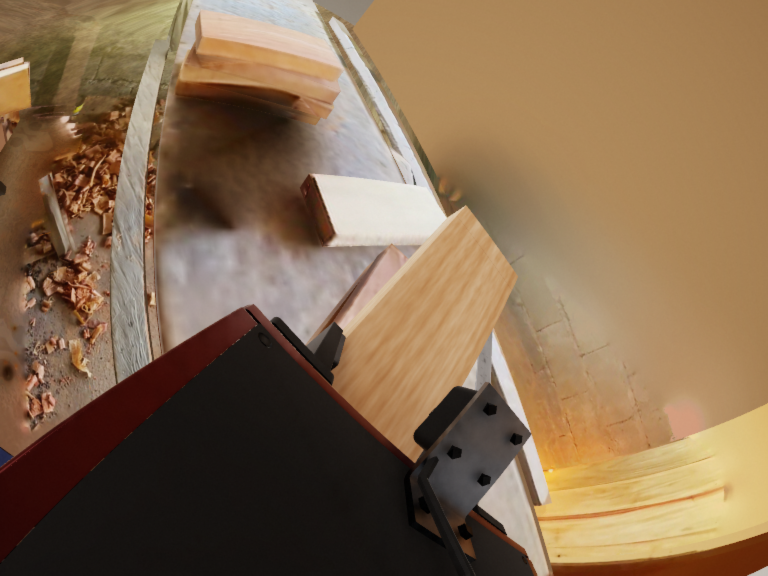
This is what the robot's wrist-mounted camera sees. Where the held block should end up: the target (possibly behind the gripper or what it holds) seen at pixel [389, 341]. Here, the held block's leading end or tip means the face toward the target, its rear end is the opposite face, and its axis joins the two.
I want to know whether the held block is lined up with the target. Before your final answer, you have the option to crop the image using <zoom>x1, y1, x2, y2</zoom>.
<zoom>200, 110, 630, 540</zoom>
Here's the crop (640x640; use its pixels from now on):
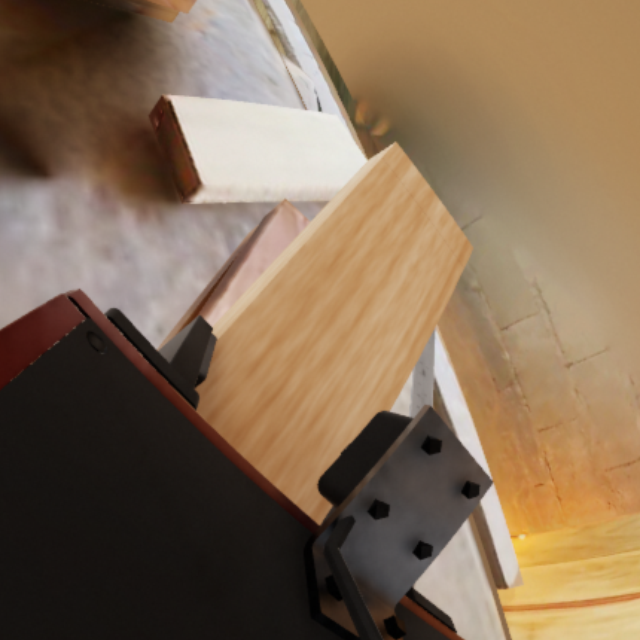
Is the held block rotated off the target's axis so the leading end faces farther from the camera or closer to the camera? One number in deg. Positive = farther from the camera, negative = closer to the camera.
8
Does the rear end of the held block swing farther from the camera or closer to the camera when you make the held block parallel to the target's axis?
Farther
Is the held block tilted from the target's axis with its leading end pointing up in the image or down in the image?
Up
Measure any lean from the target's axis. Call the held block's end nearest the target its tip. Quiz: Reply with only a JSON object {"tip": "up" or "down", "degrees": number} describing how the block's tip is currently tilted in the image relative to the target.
{"tip": "up", "degrees": 7}
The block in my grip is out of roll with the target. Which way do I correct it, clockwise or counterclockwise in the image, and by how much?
Counterclockwise, by 8°.
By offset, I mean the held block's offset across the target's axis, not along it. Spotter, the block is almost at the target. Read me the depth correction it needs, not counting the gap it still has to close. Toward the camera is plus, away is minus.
-4 mm
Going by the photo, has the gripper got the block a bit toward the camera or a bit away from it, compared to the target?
A bit toward the camera, 4 mm.
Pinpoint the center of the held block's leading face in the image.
(324, 328)
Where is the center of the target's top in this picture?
(282, 343)
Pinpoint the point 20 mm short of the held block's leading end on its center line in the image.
(354, 318)
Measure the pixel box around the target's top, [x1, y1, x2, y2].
[127, 197, 375, 539]
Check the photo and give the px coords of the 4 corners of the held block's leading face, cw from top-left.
(368, 159), (444, 259), (251, 566), (106, 440)
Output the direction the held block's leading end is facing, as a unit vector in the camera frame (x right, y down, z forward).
[-0.54, 0.29, 0.79]
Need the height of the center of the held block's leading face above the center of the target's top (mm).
33 mm
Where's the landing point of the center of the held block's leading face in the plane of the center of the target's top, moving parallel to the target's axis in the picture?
(279, 351)
